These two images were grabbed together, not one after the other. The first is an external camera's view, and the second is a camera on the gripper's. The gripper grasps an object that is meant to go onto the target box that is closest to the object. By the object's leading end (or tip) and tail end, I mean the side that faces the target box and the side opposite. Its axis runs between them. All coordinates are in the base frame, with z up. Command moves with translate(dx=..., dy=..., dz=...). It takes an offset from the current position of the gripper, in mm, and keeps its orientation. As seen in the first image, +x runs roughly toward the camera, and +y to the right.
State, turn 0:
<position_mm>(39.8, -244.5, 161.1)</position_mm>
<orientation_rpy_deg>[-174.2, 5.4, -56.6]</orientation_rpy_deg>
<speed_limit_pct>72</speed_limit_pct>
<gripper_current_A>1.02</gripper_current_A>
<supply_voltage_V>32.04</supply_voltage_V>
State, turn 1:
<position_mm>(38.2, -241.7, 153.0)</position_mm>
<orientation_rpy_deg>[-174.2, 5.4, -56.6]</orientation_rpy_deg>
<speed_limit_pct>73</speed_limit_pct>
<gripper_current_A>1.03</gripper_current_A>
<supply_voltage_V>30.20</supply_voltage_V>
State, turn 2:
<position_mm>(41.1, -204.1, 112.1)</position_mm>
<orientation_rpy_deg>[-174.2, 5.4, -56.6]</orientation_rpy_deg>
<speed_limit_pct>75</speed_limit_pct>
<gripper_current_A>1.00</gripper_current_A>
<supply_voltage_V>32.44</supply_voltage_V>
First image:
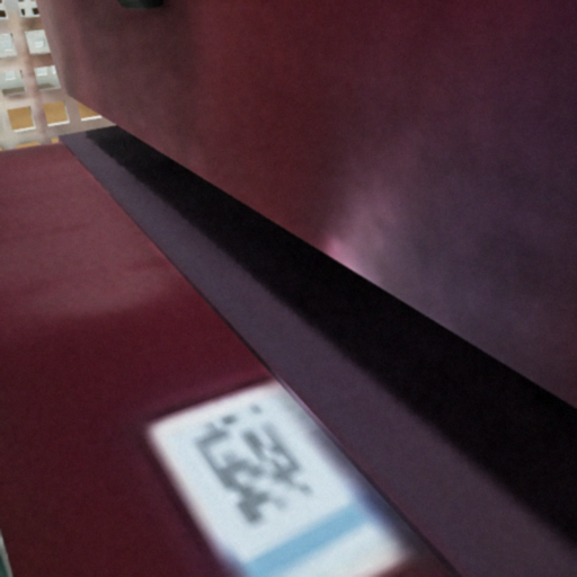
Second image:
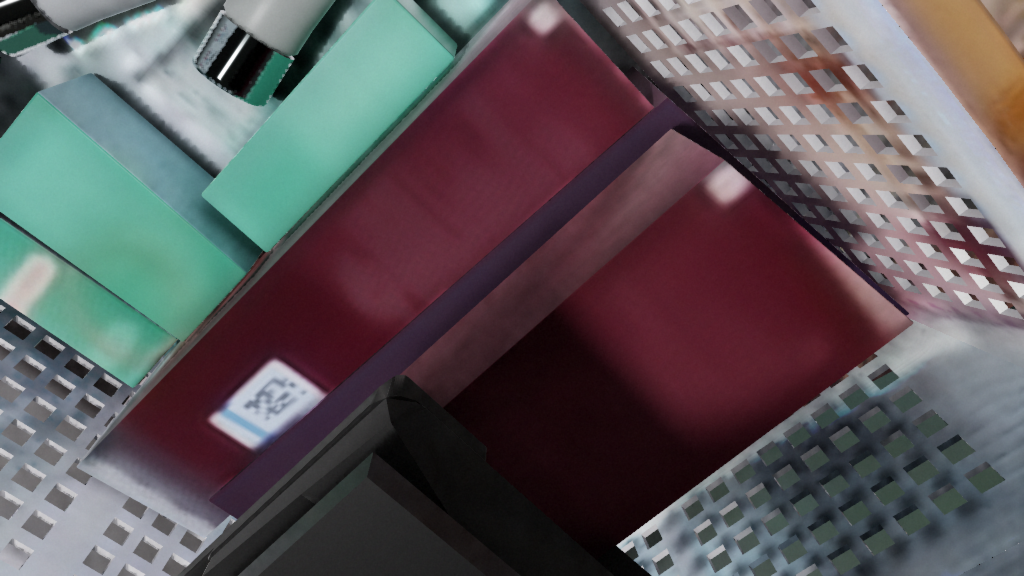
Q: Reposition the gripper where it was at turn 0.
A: translate(dx=-1.3, dy=-40.4, dz=49.0)
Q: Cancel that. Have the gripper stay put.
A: translate(dx=0.0, dy=0.0, dz=0.0)
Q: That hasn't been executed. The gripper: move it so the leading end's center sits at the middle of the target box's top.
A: translate(dx=-1.8, dy=-5.1, dz=-23.5)
